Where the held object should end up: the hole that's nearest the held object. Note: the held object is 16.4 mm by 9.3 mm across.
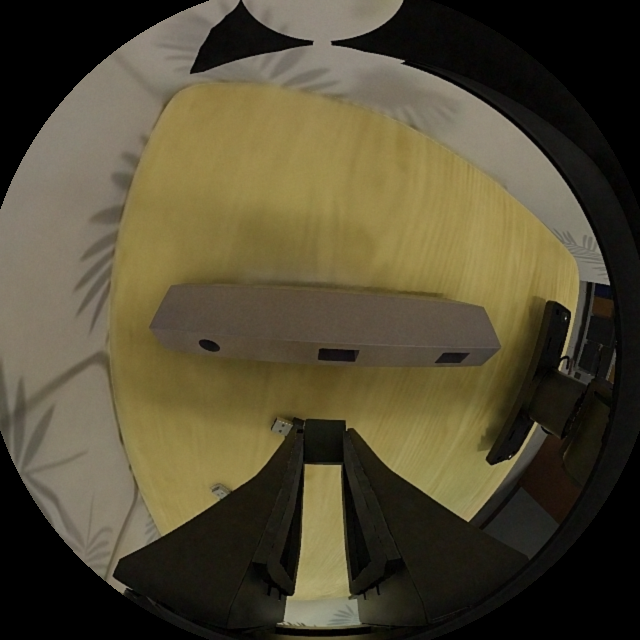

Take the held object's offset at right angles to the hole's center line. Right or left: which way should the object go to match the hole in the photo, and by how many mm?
Right, 6.2 mm
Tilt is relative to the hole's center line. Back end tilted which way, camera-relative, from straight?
Toward the camera.
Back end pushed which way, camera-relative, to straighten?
Away from the camera.
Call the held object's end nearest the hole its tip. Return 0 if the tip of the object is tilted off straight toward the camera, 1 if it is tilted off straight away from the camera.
1
